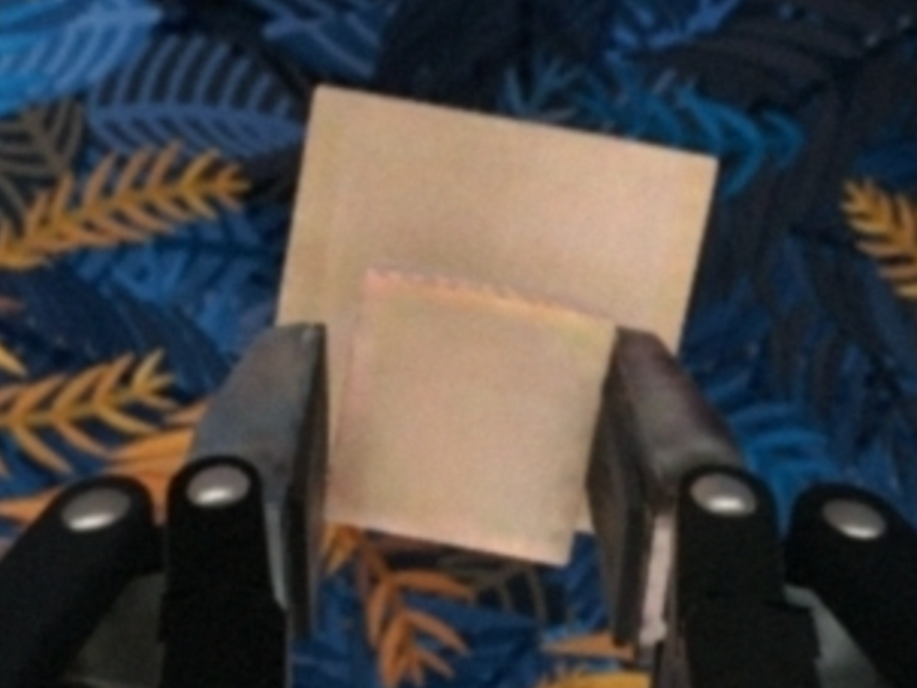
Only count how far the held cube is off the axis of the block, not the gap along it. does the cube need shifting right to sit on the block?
yes
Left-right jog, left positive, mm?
-4 mm
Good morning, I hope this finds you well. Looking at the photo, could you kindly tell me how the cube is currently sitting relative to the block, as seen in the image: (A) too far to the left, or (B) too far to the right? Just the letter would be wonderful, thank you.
A
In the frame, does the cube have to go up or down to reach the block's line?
It has to go up in the frame.
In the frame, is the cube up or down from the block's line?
It's down from the line in the frame.
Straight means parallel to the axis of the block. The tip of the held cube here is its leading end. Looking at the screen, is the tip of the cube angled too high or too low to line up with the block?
Too low
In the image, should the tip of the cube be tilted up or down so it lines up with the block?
up
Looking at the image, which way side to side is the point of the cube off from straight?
Right
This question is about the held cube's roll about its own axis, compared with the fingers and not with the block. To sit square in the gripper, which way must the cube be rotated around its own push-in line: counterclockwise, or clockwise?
It must be rotated counterclockwise, by 10 degrees.
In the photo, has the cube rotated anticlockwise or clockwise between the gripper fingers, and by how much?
It has rotated 10° clockwise between the fingers.
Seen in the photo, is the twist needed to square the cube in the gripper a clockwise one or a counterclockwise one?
It's a counterclockwise twist.
